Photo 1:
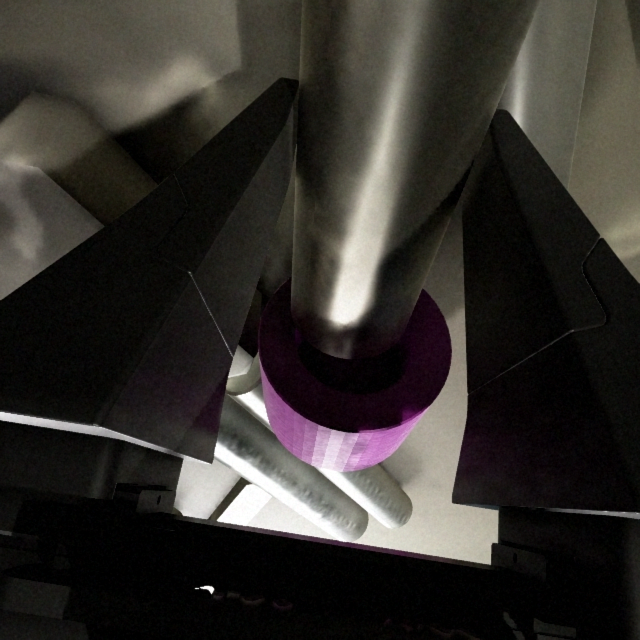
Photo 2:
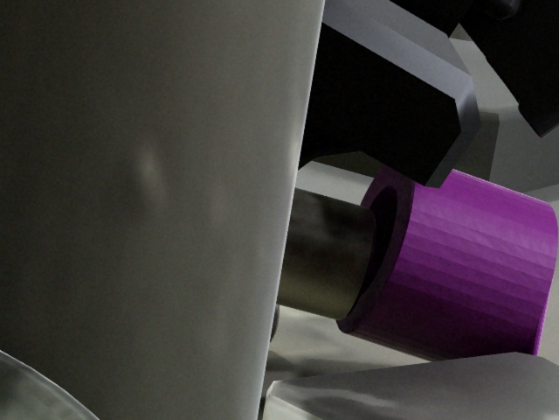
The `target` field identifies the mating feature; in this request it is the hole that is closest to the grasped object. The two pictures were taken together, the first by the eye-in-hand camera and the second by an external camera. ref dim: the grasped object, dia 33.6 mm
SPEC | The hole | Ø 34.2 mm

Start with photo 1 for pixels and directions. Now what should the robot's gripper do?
Swing the grasped object's rear end 3.8 deg nearer to the camera, pivoting on its leading end. Shift the grasped object 3.6 mm to the right and 6.9 mm nearer to the camera. Then push it straight in.
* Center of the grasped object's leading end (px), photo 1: (349, 309)
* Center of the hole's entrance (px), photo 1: (355, 336)
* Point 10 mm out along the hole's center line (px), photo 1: (360, 319)
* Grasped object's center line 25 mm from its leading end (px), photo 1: (361, 252)
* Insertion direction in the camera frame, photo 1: [-0.06, 0.49, 0.87]
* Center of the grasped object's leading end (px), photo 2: (356, 264)
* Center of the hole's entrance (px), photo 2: (372, 241)
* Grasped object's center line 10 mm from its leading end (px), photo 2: (324, 256)
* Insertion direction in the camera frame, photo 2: [0.92, 0.32, 0.23]
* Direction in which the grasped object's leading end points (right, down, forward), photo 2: [0.94, 0.26, 0.21]
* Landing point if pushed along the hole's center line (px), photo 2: (363, 267)
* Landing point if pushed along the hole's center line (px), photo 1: (348, 313)
